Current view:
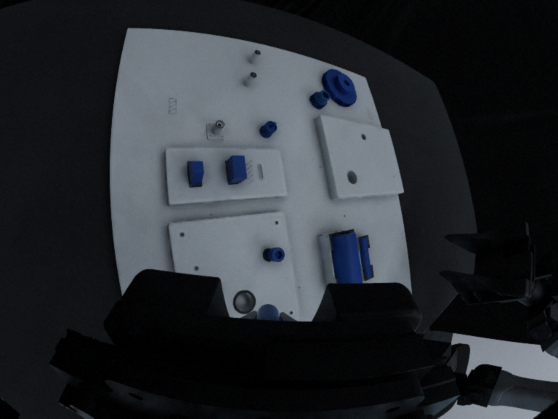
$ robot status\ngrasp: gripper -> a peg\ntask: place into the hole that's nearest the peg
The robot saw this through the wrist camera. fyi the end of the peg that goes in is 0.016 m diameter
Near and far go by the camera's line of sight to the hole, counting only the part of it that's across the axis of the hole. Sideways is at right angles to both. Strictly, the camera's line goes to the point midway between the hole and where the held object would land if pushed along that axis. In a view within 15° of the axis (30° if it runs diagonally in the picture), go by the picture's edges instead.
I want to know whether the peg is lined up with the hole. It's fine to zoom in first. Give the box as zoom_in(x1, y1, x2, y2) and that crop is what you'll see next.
zoom_in(200, 270, 300, 370)
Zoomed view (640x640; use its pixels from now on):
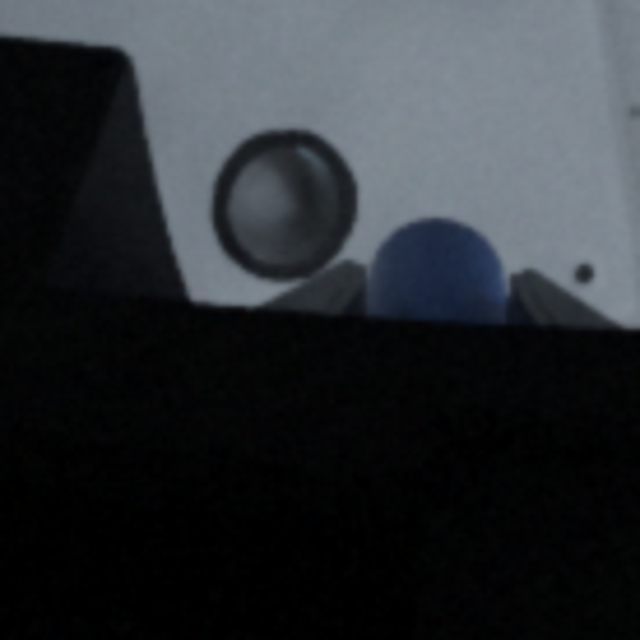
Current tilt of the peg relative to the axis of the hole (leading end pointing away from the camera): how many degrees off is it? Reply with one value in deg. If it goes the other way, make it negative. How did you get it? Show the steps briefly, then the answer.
Leading end at (436, 280)
10 mm back along its center line: (436, 306)
If it were straight, that would be at (477, 297)
The difference has a component of 28.9 px toward the camera
At about 7.59 px/mm, that's 28.9 / 7.59 = 3.8 mm
Its rear end leans asin(3.8 / 10) = 22° that way, so its leading end points away from the camera
Answer: 22
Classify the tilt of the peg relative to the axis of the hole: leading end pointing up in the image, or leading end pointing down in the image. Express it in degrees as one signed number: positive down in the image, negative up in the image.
-16
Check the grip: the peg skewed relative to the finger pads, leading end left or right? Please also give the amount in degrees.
0 deg
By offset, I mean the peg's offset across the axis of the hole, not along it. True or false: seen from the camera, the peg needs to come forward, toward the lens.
True
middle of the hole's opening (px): (286, 206)
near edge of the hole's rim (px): (233, 182)
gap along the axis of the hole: 39.3 mm
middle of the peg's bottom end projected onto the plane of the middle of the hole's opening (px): (307, 225)
